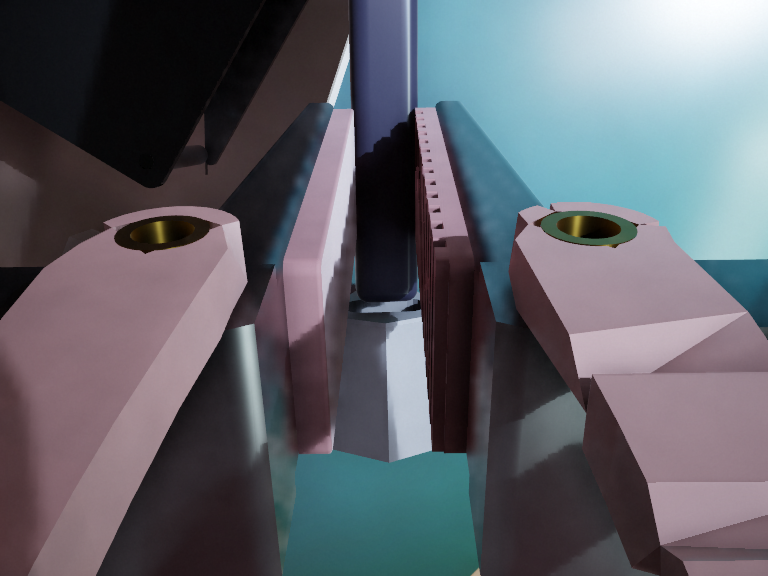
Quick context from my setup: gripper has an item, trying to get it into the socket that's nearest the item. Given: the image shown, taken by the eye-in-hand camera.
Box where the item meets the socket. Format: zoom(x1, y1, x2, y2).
zoom(180, 100, 490, 410)
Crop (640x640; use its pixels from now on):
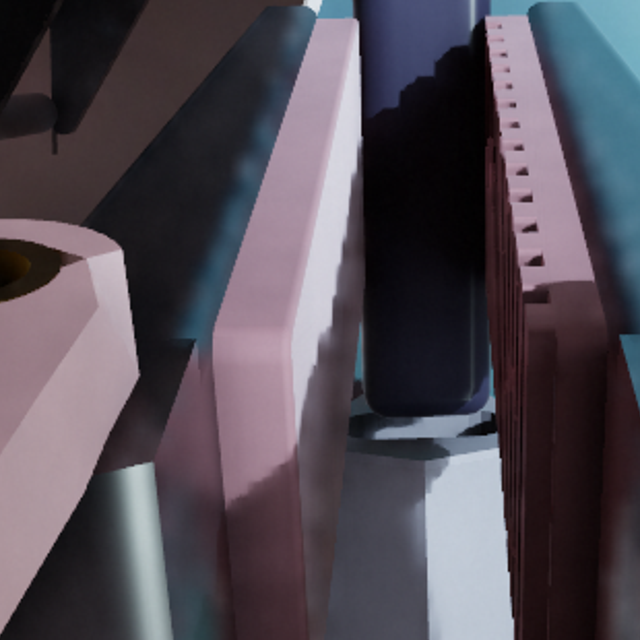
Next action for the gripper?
Swing the item's rear end 5° farther from the camera, pivoting on its leading end. Turn it 5° clockwise, as seen from its rear end. Move the item 2.3 mm farther from the camera. Then guide it straight in.
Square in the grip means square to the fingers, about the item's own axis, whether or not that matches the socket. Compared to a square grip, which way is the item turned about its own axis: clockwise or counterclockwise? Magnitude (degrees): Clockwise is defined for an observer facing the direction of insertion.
Counterclockwise, 7°
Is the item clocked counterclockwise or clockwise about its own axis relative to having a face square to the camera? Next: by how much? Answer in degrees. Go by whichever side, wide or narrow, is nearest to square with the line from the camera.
Counterclockwise, 6°
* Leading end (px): (426, 411)
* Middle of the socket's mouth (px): (423, 424)
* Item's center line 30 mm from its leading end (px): (421, 23)
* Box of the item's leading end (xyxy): [364, 399, 488, 425]
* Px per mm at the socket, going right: 12.3
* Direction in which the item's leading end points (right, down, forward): [0.01, 0.96, 0.29]
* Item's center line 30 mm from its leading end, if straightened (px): (417, 23)
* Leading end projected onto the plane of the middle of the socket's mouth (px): (427, 431)
